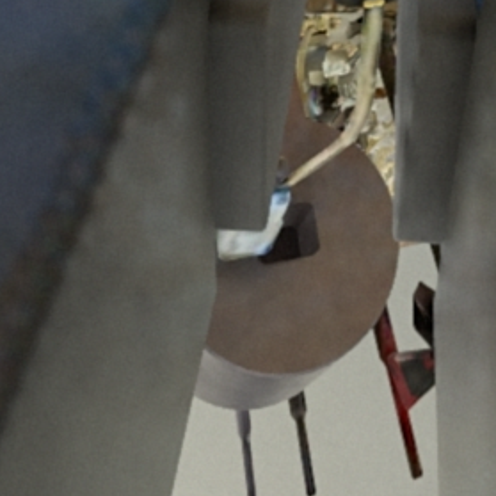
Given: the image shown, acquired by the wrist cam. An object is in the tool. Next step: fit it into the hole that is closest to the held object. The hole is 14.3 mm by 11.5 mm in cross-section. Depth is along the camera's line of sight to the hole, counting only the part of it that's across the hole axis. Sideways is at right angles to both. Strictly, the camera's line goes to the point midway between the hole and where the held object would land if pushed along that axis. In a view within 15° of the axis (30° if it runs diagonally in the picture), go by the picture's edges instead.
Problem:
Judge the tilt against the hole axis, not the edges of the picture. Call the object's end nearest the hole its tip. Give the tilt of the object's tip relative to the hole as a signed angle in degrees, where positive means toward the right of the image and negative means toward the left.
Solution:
+5°
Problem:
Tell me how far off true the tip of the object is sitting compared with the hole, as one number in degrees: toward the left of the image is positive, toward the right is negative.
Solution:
-5°
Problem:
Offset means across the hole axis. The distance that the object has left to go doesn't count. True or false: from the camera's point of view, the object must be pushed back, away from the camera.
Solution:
True
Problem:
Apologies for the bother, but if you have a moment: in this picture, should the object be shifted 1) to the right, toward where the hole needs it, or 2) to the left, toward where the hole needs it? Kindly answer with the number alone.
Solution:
1
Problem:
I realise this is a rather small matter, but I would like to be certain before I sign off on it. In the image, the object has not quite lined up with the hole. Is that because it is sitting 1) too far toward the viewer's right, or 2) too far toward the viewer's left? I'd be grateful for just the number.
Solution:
2
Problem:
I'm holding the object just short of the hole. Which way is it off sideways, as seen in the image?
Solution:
Left.
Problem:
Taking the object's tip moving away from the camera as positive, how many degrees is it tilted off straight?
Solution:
-3°
